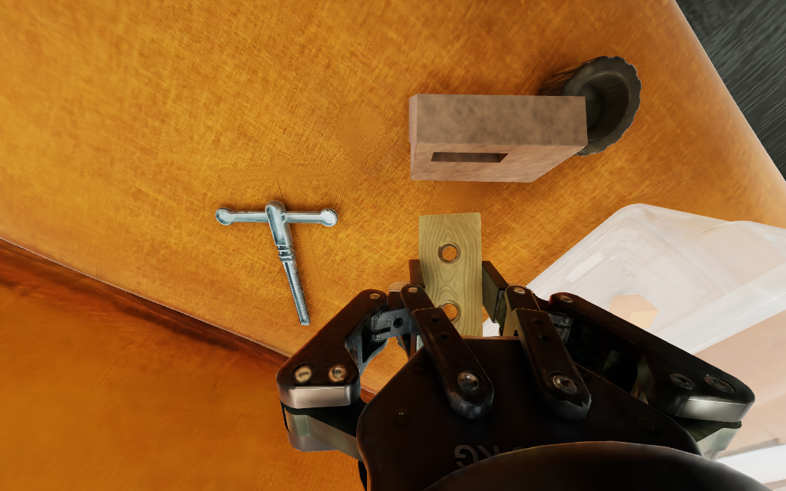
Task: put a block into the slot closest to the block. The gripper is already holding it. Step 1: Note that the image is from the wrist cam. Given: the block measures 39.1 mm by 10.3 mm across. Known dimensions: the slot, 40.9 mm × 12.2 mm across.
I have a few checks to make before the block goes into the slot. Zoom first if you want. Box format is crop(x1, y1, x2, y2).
crop(310, 90, 600, 380)
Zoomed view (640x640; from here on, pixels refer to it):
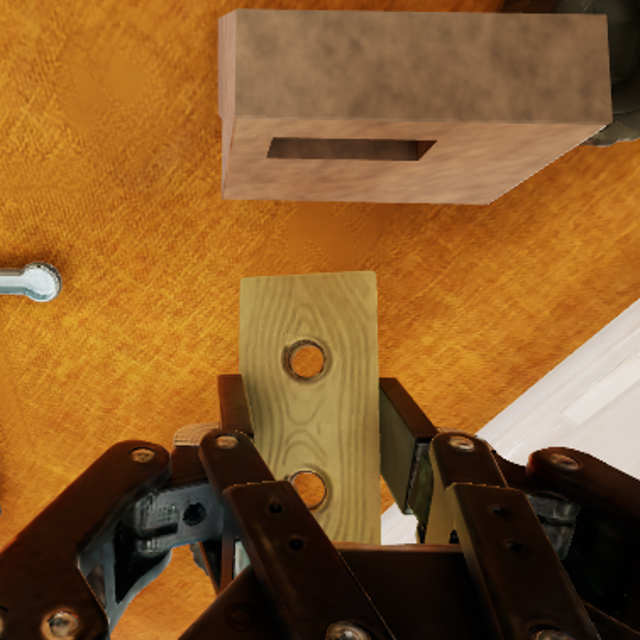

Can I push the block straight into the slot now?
Not yet. Turn the block 18 degrees clockwise, as seen from its tail end. Shift the block 11.1 mm to the right and 23.8 mm toward the viewer. Then guide it straight in.

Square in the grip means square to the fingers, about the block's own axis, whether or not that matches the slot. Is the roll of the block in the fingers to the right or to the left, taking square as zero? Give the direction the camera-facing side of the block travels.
left
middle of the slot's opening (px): (348, 149)
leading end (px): (307, 277)
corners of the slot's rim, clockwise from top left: (272, 137), (438, 140), (418, 161), (265, 158)
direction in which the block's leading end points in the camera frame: [0.02, -0.99, 0.12]

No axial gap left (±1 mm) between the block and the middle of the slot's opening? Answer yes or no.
no
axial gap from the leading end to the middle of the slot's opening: 28.1 mm
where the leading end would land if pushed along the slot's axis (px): (307, 186)
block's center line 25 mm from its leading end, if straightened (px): (307, 361)
